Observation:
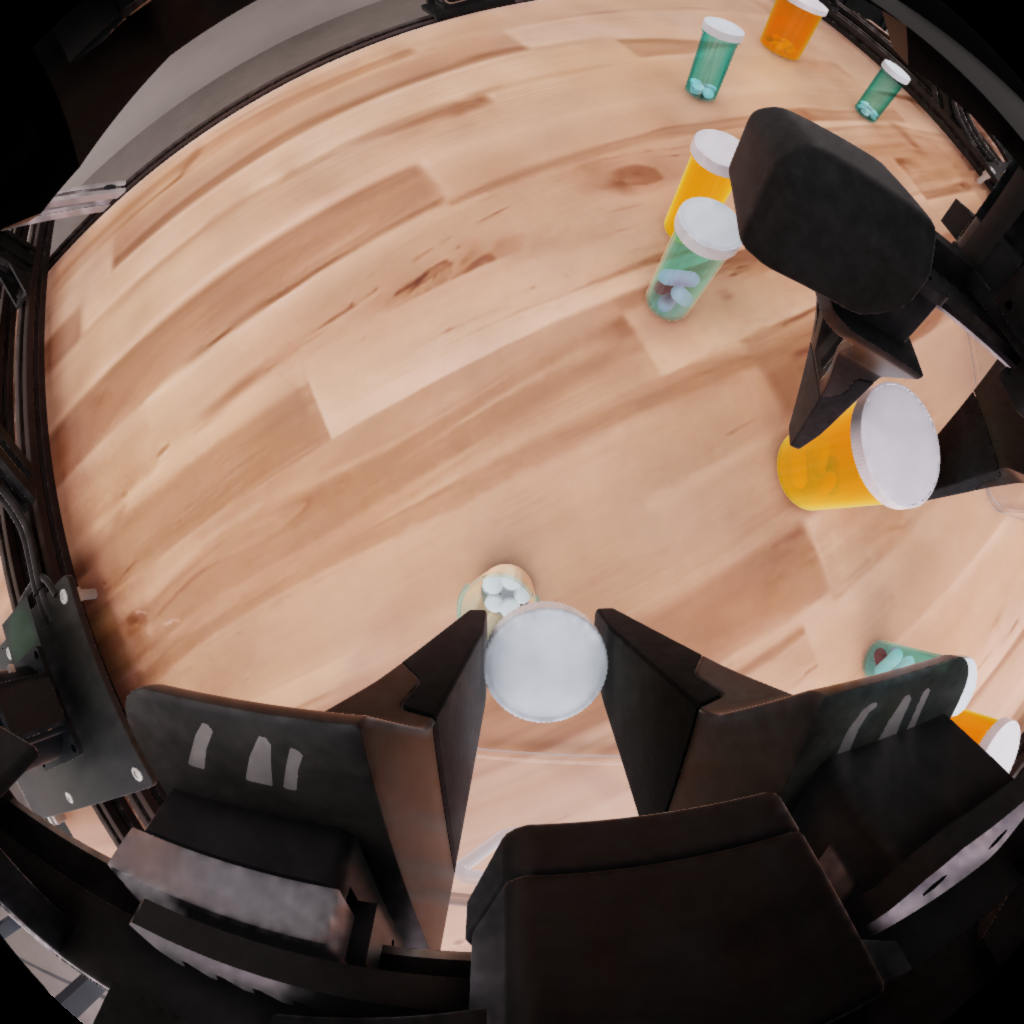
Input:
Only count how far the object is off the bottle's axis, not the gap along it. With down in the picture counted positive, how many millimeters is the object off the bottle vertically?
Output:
5.4 mm
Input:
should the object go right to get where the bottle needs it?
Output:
no
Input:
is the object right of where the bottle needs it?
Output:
yes
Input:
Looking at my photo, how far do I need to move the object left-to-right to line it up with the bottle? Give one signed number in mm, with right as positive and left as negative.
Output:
-12.0 mm
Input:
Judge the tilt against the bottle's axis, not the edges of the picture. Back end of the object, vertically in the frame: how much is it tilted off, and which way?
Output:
4.7°, down
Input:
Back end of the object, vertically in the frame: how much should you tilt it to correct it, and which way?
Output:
4.7°, up
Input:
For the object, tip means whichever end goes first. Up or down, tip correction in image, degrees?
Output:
Down 4.7°
